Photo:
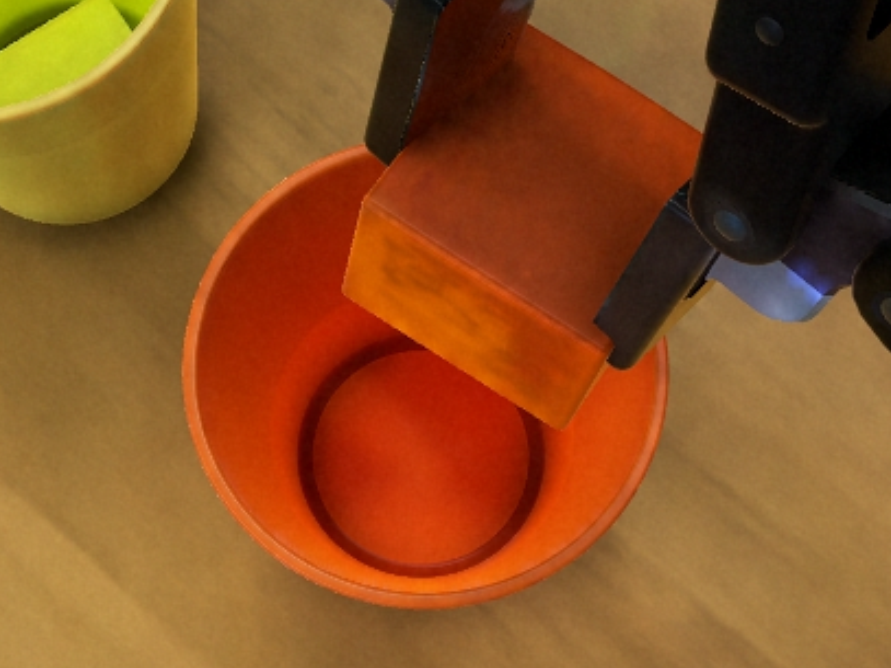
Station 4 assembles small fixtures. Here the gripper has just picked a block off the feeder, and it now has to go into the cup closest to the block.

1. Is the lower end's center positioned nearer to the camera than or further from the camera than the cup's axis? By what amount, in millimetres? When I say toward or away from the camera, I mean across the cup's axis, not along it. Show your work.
Lower end at (515, 273), cup at (425, 363)
Gap along the axis ≈ 24.1 mm
Pushed straight in, it lands at (505, 319)
Its miss has a component of 54.3 px further from the camera
Scale that way ≈ 6.05 px/mm
Offset = 54.3 / 6.05 = 9.0 mm
=> further, 9.0 mm
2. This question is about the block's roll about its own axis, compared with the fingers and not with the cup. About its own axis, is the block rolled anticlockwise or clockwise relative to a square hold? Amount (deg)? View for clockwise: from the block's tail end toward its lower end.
anticlockwise, 10°
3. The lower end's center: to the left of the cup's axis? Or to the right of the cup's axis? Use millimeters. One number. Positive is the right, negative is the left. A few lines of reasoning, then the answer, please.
Lower end at (515, 273), cup at (425, 363)
Gap along the axis ≈ 24.1 mm
Pushed straight in, it lands at (505, 319)
Its miss has a component of 73.8 px to the right
Scale that way ≈ 6.28 px/mm
Offset = 73.8 / 6.28 = 11.8 mm
=> 11.8
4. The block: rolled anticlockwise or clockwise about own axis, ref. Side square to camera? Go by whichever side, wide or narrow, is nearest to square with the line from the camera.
clockwise
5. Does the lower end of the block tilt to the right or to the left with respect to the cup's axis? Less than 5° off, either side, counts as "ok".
left
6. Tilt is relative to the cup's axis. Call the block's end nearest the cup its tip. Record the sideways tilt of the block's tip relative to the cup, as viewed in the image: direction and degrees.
Left, 7°
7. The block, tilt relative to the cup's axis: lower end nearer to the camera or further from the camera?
nearer
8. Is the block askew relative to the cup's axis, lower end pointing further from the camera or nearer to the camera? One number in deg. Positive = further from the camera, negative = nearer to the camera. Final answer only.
-11
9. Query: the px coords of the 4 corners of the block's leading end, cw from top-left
(471, 120), (684, 252), (562, 439), (338, 294)
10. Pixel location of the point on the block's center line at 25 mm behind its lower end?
(554, 185)
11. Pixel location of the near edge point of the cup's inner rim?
(393, 591)
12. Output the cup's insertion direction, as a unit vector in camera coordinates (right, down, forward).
[0.02, 0.26, 0.97]
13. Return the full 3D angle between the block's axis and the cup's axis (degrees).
12°
